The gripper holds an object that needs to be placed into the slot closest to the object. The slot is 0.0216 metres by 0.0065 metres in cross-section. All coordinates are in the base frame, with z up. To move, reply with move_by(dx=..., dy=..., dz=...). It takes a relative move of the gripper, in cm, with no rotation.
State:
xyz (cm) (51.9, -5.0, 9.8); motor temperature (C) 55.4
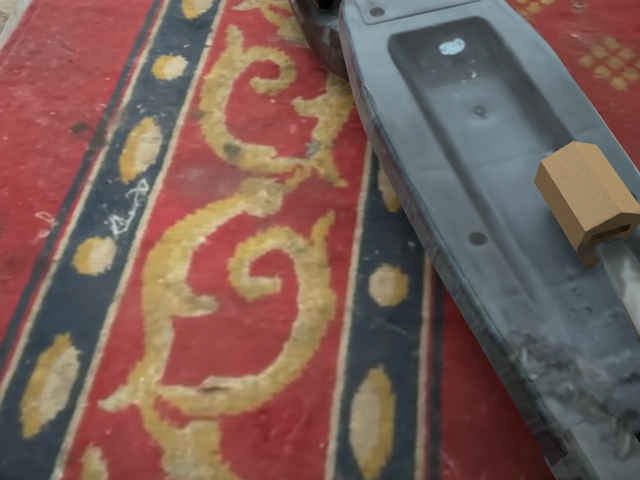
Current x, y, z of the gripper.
(51.9, -5.0, 9.8)
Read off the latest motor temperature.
55.4 C
